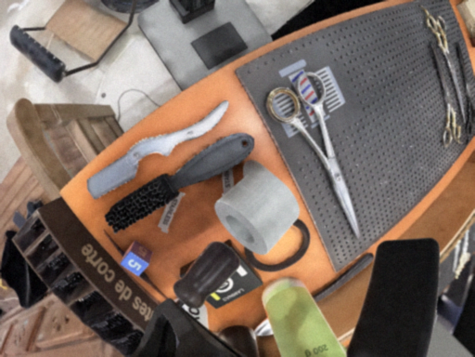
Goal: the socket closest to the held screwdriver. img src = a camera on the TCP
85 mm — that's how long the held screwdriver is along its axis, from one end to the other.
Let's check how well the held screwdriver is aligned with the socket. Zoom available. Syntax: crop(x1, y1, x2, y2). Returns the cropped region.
crop(150, 190, 290, 330)
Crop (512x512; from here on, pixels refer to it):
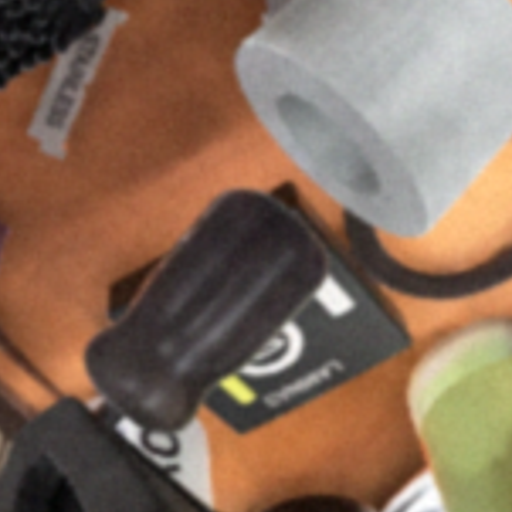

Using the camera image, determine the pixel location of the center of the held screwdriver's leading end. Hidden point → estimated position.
(290, 216)

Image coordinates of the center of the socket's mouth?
(326, 146)

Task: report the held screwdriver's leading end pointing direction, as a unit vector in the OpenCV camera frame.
[0.63, -0.65, 0.42]

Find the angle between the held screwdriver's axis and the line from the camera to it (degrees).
80°

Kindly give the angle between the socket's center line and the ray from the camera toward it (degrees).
72°

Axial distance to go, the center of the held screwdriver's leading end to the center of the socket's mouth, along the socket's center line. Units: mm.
14.0 mm

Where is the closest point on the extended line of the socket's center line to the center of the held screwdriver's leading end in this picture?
(274, 196)

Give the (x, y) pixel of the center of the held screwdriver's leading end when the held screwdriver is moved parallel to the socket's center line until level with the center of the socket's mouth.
(341, 166)

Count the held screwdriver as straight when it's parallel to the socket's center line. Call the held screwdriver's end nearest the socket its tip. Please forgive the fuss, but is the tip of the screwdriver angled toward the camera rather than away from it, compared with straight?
Yes

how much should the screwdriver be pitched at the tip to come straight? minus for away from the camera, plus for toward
-3°

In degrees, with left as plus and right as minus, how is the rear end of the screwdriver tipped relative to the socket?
-4°

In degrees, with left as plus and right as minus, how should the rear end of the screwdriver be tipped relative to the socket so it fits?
+4°

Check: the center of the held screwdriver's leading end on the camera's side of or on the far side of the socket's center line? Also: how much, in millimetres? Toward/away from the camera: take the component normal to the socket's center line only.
Far side, 2.4 mm
